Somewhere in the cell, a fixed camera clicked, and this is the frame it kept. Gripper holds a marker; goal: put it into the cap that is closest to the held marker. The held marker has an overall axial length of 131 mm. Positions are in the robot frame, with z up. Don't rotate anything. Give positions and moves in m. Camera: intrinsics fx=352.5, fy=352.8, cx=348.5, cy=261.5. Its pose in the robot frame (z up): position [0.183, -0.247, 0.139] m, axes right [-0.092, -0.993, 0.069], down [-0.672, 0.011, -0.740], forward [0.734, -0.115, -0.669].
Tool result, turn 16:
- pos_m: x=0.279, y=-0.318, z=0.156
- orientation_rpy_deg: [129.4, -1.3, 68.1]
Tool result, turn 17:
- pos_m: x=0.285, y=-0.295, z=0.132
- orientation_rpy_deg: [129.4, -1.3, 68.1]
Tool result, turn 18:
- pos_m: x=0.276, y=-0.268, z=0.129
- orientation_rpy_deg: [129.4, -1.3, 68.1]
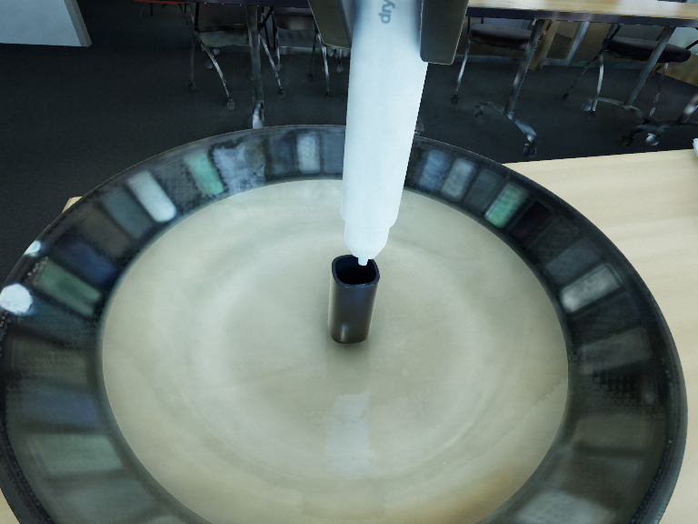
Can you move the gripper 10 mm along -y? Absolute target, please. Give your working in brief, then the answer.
Now at x=0.276, y=-0.268, z=0.129
Move by x=0.000, y=-0.010, z=0.000
x: 0.276 + 0.000 = 0.276
y: -0.268 - 0.010 = -0.278
z: 0.129 + 0.000 = 0.129
So: x=0.276, y=-0.278, z=0.129
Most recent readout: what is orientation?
[129.4, -1.3, 68.1]
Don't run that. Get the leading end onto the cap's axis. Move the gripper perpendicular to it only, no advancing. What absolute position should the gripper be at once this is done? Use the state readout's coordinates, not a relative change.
x=0.274, y=-0.265, z=0.129
